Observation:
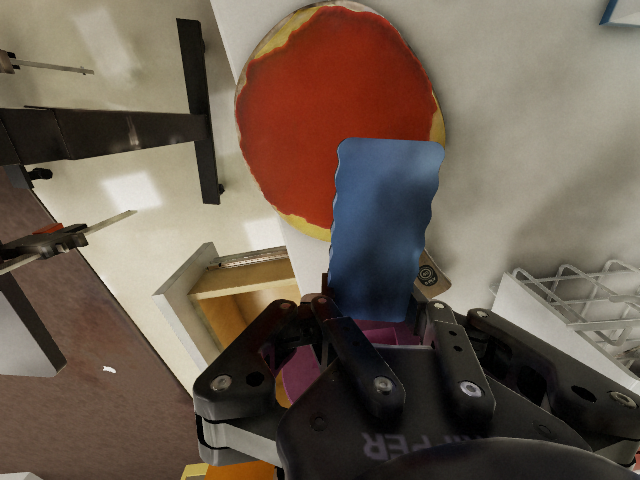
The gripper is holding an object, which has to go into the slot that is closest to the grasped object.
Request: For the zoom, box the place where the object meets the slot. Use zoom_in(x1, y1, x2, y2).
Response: zoom_in(190, 50, 580, 440)
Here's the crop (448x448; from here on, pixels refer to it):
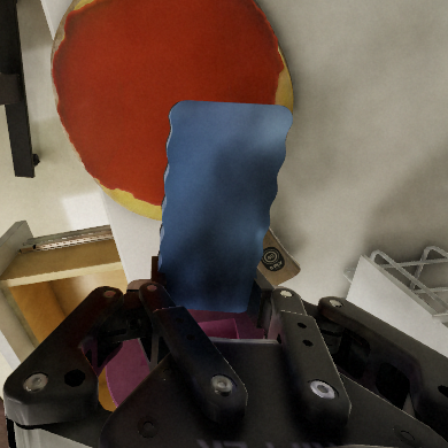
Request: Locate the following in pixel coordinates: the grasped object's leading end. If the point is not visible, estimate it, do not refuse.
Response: x=199, y=299
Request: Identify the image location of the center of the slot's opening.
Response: x=188, y=341
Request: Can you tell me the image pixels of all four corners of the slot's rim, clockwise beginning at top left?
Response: x=143, y=329, x=234, y=318, x=244, y=355, x=139, y=365
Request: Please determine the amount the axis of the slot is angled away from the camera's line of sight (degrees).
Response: 38.6°
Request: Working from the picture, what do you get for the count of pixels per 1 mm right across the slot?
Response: 1.8
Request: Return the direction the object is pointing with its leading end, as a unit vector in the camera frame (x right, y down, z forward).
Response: [-0.05, 0.93, 0.36]
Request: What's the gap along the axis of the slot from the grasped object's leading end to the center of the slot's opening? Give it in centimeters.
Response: 1.55 cm
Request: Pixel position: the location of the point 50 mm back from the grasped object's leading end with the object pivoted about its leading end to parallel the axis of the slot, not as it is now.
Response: x=184, y=226
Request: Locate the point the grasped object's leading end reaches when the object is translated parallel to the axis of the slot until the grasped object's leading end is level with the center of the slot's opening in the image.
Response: x=203, y=317
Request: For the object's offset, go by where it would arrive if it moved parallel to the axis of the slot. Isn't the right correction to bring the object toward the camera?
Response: Yes
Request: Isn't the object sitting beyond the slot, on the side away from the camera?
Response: Yes
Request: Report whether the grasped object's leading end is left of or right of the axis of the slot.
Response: right
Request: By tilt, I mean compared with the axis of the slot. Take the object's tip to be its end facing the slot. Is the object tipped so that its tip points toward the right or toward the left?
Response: Its tip points toward the left.
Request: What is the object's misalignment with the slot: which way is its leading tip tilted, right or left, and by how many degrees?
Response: Left, 16.6 degrees
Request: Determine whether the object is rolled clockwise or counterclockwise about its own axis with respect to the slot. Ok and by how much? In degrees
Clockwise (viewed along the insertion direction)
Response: counterclockwise, 0.9°
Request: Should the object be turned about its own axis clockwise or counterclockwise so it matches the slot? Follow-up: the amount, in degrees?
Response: clockwise, 0.9°
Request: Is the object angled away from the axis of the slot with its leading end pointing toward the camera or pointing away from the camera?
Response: toward
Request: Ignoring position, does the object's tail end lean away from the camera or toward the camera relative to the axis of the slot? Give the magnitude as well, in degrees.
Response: away, 5.4°
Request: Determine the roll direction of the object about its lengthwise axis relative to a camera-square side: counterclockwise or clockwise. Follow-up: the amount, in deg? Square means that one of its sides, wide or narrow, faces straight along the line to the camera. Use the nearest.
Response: counterclockwise, 11.7°
